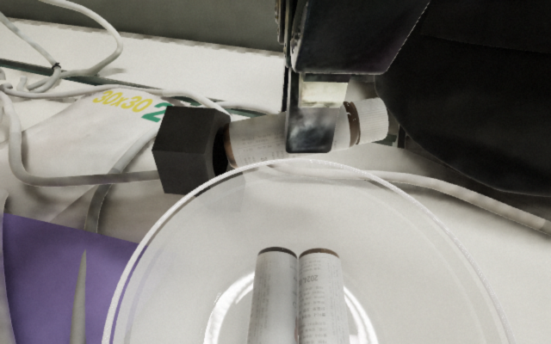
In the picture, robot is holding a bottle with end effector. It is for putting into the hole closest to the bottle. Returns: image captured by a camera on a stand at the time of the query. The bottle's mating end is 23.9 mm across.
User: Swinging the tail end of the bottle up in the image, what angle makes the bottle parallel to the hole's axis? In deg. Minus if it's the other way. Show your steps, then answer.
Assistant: Leading end at [228, 146]
50 mm back along its center line: [325, 128]
If it were straight, that would be at [327, 153]
The difference has a component of 25.2 px up in the image
At about 2.02 px/mm, that's 25.2 / 2.02 = 12.5 mm
Its tail end leans asin(12.5 / 50) = 14° that way, so its leading end points down in the image
Answer: -14
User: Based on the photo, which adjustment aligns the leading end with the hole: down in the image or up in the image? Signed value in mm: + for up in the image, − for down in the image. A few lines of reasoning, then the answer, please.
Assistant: Leading end at [228, 146], hole at [221, 153]
Gap along the axis ≈ 4.1 mm
Pushed straight in, it lands at [220, 145]
Its miss has a component of 7.3 px up in the image
Scale that way ≈ 1.93 px/mm
Offset = 7.3 / 1.93 = 3.8 mm
Answer: -3.8
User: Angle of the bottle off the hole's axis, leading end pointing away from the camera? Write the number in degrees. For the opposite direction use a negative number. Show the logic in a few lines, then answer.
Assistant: If it were straight, the bottle would be seen about 74° from end-on
It's seen about 78° from end-on
Its tail end leans 78 - 74 = 4° away from the camera, so its leading end points toward the camera
Answer: -4
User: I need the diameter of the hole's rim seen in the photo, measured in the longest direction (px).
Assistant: 53 px
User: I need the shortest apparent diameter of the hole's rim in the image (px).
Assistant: 17 px
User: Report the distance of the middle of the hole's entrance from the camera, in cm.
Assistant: 14.3 cm
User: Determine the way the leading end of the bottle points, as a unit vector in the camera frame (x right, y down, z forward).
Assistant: [-0.98, 0.18, 0.05]
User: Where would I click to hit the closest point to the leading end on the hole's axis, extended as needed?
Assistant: [229, 153]
